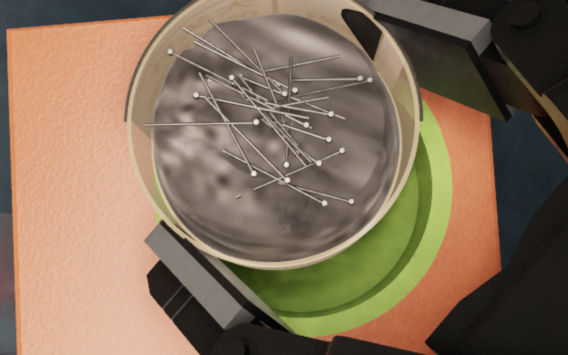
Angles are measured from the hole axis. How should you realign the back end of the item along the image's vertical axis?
Tilt it down

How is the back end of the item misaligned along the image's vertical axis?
Tilted up

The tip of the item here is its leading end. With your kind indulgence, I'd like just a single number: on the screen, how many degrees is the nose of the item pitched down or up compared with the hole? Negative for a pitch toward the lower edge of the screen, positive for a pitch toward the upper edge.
-2°

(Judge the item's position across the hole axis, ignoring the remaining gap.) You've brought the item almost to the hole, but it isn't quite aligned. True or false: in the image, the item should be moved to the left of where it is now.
False

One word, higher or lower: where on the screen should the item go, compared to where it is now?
lower

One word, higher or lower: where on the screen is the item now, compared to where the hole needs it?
higher
